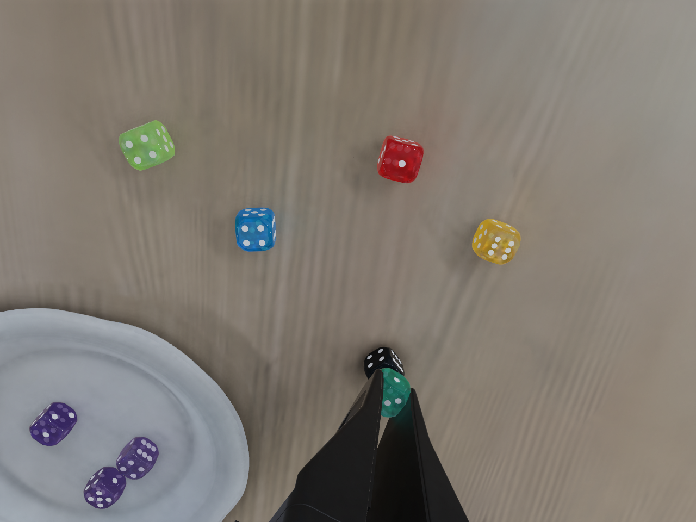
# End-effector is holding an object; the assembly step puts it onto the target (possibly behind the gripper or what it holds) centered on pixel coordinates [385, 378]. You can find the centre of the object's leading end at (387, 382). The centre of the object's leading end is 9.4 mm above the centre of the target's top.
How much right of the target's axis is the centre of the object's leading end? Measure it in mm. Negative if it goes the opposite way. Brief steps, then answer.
Leading end at (387, 382), target at (385, 378)
Gap along the axis ≈ 9.4 mm
Pushed straight on, it lands at (385, 368)
Its miss has a component of 1.5 px right
Scale that way ≈ 2.3 px/mm
Offset = 1.5 / 2.3 = 0.7 mm
So: 0.7

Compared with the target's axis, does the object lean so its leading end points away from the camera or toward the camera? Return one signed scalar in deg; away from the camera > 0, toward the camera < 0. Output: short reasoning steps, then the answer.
If it were straight, the object would be seen about 38° from end-on
It's seen about 33° from end-on
Its back end leans 38 - 33 = 5° toward the camera, so its leading end points away from the camera
So: 5

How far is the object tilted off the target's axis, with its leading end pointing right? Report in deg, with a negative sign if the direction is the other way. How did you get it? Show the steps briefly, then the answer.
Leading end at (387, 382)
10 mm back along its center line: (387, 396)
If it were straight, that would be at (390, 398)
The difference has a component of 2.1 px left
At about 2.51 px/mm, that's 2.1 / 2.51 = 0.8 mm
Its back end leans asin(0.8 / 10) = 5° that way, so its leading end points right
So: 5

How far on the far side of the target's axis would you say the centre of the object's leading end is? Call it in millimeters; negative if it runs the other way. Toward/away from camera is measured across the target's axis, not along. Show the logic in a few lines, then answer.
Leading end at (387, 382), target at (385, 378)
Gap along the axis ≈ 9.4 mm
Pushed straight on, it lands at (385, 368)
Its miss has a component of 9.3 px toward the camera
Scale that way ≈ 1.87 px/mm
Offset = 9.3 / 1.87 = 5.0 mm
So: -5.0

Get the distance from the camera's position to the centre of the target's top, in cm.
22.6 cm

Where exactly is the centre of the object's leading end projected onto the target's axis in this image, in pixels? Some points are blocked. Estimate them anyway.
(387, 392)
